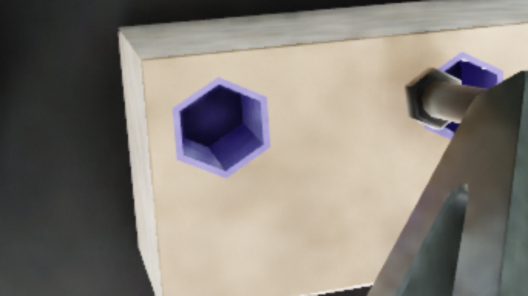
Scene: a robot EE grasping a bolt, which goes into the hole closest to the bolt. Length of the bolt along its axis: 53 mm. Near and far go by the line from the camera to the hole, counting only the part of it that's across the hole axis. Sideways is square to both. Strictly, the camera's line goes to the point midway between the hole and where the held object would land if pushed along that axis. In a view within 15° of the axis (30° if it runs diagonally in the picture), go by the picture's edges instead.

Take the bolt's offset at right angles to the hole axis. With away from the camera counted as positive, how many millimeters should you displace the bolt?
7 mm
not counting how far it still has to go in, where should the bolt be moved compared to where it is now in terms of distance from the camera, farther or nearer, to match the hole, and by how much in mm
farther, 7 mm
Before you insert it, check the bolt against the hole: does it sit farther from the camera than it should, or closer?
Closer
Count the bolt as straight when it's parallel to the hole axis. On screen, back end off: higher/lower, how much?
Higher, 6°
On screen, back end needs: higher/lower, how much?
Lower, 6°
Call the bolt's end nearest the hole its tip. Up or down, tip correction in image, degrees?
Up 6°
